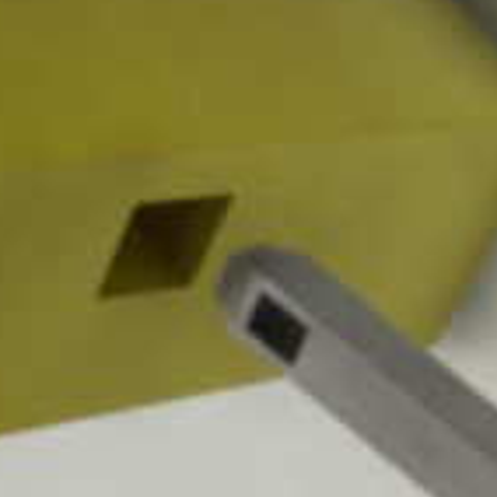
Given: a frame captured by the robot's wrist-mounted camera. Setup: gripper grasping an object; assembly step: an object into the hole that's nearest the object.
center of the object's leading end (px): (236, 267)
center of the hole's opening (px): (164, 246)
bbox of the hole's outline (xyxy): [94, 193, 234, 301]
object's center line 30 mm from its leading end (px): (453, 443)
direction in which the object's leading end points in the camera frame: [-0.76, -0.61, 0.24]
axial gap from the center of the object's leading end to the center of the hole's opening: 12.9 mm
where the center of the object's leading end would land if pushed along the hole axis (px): (164, 184)
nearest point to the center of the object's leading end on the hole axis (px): (233, 327)
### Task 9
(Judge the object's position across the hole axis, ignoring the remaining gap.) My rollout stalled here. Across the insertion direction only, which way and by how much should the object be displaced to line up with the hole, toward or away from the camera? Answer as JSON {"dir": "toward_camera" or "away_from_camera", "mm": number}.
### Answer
{"dir": "away_from_camera", "mm": 8.8}
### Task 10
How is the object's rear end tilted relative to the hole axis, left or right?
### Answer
right
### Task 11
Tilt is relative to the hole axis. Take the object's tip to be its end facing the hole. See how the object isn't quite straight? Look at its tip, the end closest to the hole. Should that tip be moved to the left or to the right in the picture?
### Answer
Right
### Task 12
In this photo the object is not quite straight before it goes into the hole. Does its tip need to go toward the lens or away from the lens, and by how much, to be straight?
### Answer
Away from the lens, 4°
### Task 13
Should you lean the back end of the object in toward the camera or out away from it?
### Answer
toward
